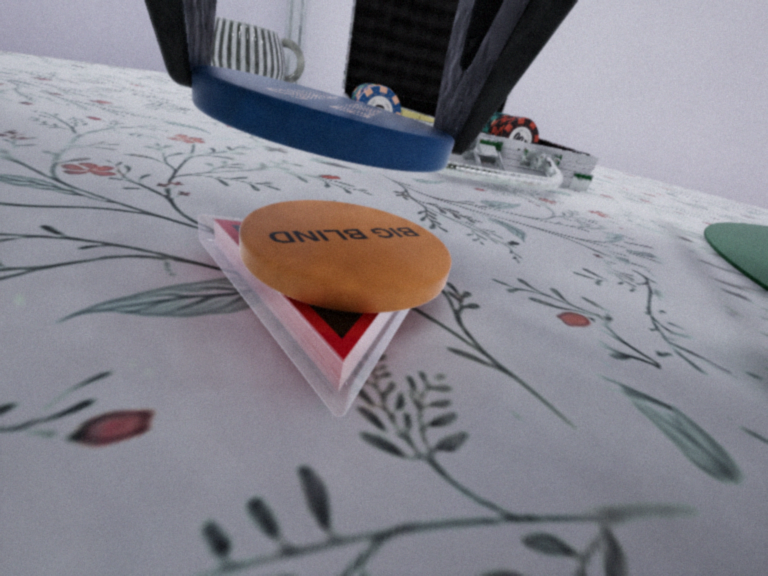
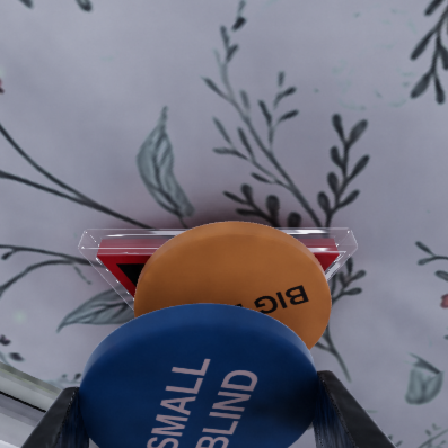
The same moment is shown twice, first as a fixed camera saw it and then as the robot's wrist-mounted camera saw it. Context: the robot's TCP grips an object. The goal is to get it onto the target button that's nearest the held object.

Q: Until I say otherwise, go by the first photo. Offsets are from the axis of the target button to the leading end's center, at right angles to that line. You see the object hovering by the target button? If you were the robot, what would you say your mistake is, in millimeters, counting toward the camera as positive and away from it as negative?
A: +0.9 mm

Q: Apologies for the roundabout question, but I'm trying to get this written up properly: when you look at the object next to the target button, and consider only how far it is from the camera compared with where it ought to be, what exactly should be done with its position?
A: Move it farther from the camera

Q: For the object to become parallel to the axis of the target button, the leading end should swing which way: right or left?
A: Right

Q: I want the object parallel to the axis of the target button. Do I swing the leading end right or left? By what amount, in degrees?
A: Right, 4 degrees

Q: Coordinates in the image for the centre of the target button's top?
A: (351, 234)

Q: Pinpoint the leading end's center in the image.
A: (329, 133)

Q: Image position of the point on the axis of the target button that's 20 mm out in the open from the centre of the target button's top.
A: (365, 145)

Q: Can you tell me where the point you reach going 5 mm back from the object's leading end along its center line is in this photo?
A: (334, 106)

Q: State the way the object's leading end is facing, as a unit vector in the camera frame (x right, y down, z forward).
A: [-0.25, 0.84, 0.48]

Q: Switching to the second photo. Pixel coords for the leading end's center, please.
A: (199, 386)

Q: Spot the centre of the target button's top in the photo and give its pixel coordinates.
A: (232, 314)

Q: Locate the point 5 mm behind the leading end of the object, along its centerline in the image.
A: (200, 407)

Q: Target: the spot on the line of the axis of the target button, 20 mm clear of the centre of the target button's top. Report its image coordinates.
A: (235, 381)

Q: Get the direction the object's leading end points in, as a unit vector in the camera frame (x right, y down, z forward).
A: [-0.06, -0.53, 0.84]

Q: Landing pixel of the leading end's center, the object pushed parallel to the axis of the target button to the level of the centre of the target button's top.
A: (201, 315)

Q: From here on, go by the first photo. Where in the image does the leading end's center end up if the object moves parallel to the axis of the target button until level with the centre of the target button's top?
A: (318, 230)

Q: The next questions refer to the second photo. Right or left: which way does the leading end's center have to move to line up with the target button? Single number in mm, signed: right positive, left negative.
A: 7.6

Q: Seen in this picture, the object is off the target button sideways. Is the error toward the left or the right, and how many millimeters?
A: Toward the left, 7.6 mm
